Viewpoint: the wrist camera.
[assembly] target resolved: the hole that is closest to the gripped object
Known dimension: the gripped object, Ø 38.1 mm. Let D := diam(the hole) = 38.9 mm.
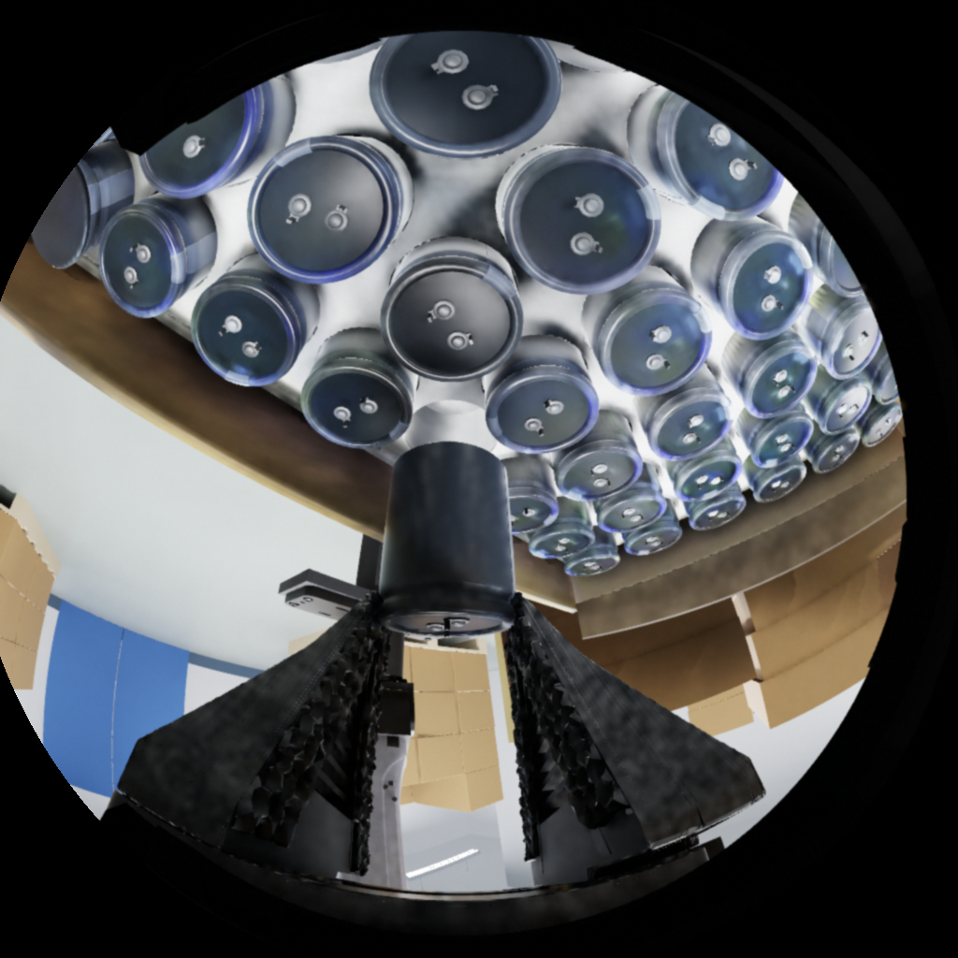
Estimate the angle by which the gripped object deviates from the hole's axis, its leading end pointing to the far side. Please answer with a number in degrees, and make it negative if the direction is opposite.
-2

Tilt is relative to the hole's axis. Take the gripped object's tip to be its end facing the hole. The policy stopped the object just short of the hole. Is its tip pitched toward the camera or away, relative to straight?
Its tip is pitched toward the camera.

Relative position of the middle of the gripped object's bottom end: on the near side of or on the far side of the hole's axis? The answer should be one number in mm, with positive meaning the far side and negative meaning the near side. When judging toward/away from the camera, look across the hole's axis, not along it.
-14.2

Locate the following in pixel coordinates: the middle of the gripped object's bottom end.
(449, 475)

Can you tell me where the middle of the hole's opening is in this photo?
(451, 435)

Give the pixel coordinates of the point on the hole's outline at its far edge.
(450, 465)

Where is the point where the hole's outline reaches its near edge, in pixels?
(453, 400)

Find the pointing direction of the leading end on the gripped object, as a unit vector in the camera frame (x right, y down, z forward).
[-0.03, -0.83, 0.56]

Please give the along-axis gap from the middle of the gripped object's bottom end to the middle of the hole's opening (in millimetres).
31.5 mm

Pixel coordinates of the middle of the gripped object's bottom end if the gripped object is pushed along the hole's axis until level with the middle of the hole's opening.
(452, 411)
